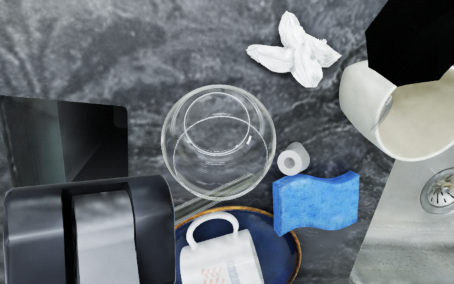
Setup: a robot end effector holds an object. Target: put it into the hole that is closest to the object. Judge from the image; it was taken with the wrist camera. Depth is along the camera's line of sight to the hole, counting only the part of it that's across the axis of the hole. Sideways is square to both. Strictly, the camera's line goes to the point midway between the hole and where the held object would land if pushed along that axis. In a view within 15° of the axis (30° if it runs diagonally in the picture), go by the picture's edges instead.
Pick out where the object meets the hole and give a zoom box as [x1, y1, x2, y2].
[210, 120, 310, 220]
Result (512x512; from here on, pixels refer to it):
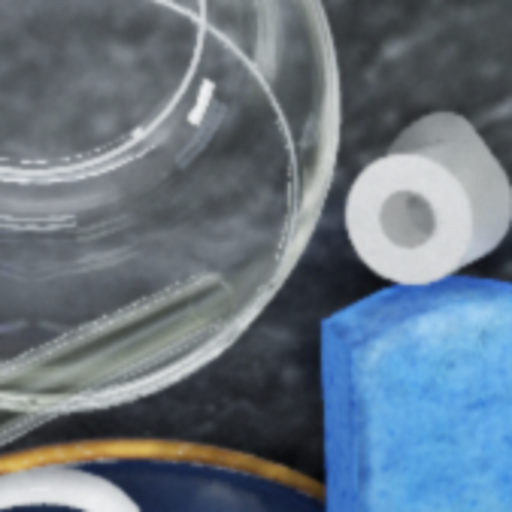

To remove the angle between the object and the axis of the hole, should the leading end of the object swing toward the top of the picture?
no

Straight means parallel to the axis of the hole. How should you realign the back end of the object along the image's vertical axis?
Tilt it up

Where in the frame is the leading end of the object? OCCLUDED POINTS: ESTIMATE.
[212, 299]

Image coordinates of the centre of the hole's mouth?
[407, 219]

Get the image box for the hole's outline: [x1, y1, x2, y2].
[379, 190, 435, 248]

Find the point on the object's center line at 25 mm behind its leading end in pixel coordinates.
[144, 333]

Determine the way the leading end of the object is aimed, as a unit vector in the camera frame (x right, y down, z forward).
[0.52, -0.12, 0.85]

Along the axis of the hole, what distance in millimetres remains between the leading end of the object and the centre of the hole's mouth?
94.4 mm

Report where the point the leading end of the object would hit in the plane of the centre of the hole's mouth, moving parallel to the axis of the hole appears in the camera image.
[400, 221]

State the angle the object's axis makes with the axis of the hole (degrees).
2
